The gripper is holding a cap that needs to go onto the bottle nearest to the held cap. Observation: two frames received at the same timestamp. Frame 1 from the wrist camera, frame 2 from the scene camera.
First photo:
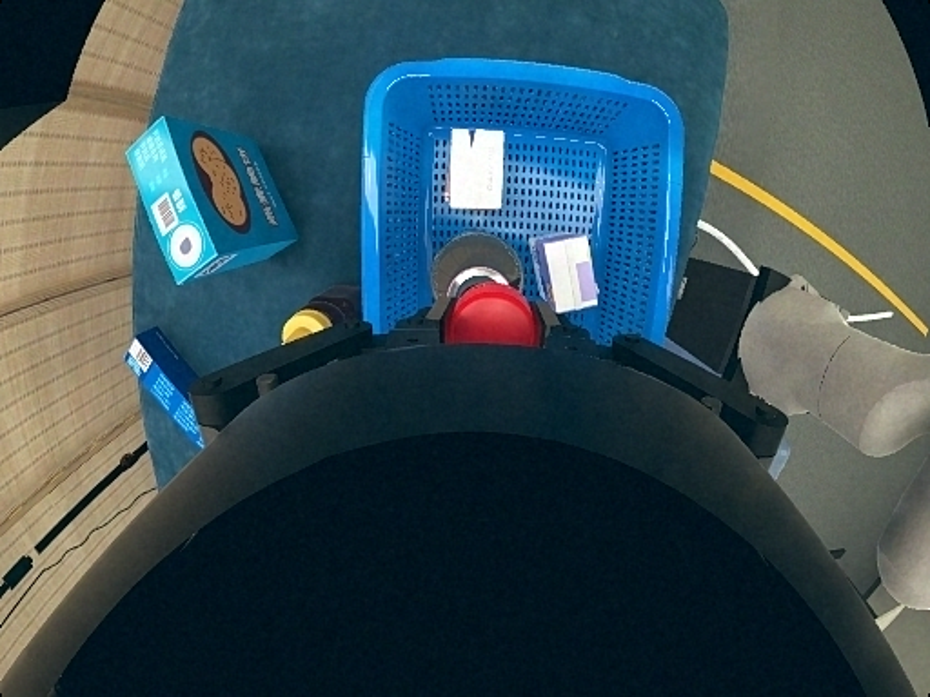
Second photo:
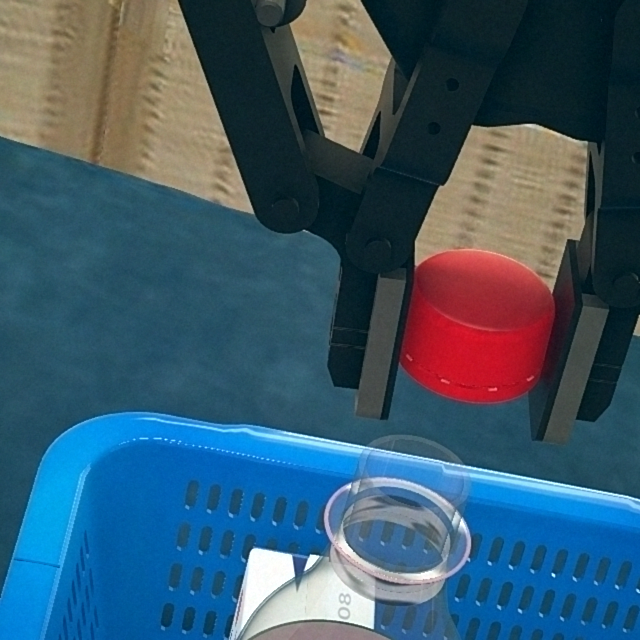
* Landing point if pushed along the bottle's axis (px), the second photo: (431, 470)
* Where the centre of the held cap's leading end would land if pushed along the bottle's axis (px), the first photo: (488, 303)
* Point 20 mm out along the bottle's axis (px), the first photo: (482, 317)
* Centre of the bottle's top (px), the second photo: (415, 472)
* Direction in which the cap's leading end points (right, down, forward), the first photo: [0.07, -0.35, 0.94]
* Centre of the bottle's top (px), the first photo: (480, 307)
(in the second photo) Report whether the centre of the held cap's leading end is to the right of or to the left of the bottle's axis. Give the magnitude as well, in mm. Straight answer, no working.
3.1 mm right
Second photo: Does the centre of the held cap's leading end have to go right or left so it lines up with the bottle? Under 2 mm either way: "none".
Left
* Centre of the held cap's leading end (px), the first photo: (492, 321)
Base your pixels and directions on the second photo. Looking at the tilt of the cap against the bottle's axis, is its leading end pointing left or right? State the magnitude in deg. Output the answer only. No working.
3 degrees right
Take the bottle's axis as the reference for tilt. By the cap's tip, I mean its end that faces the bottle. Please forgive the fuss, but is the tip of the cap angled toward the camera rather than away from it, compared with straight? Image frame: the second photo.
No
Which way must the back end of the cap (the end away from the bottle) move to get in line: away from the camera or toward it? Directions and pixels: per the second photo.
Away from the camera
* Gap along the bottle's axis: 31.9 mm
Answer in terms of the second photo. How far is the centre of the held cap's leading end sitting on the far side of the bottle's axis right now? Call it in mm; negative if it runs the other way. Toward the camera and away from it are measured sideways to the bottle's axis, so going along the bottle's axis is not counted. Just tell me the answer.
2.5
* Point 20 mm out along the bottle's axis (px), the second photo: (437, 401)
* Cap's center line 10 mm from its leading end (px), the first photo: (492, 328)
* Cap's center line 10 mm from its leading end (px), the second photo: (476, 316)
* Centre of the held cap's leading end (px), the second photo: (467, 354)
